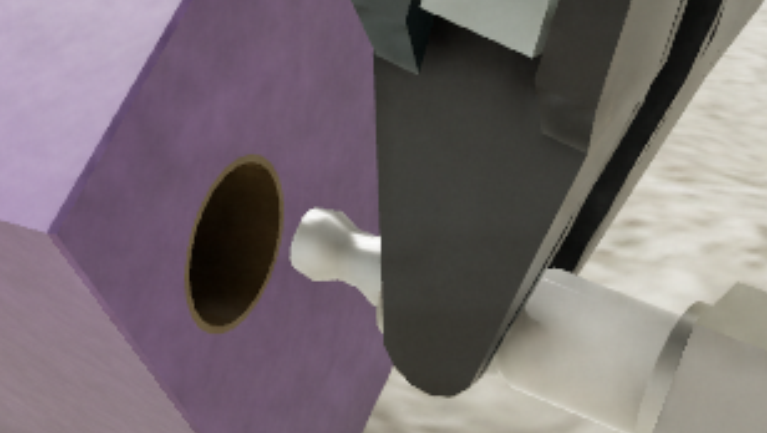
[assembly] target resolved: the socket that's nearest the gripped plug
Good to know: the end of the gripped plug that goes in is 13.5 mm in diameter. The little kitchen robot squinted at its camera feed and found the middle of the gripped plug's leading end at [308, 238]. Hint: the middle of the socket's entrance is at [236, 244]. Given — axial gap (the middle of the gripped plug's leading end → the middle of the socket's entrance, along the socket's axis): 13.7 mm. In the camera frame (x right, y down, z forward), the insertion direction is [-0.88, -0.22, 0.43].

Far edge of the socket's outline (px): [274, 254]
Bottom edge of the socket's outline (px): [214, 326]
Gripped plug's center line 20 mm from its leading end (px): [514, 319]
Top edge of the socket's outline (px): [258, 162]
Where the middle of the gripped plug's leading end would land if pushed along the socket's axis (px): [174, 203]
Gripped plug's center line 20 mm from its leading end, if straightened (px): [519, 293]
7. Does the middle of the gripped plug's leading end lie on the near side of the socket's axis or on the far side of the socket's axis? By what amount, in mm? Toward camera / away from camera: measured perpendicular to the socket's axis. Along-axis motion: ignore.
Near side, 12.9 mm
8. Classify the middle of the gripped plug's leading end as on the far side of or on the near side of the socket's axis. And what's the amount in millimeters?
Near side, 12.9 mm
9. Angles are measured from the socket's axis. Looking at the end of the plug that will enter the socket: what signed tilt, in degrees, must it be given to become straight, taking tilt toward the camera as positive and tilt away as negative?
-2°
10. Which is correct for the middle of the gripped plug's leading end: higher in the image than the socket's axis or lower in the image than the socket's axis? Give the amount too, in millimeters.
Higher, 2.2 mm
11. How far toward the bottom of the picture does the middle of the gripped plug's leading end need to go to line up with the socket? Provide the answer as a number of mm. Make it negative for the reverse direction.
2.2
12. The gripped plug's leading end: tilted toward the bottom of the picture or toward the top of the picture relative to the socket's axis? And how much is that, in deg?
Up, 6 degrees
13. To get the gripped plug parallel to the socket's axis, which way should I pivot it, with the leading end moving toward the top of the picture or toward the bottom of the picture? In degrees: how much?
Down, 6 degrees
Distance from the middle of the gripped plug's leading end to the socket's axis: 13.1 mm
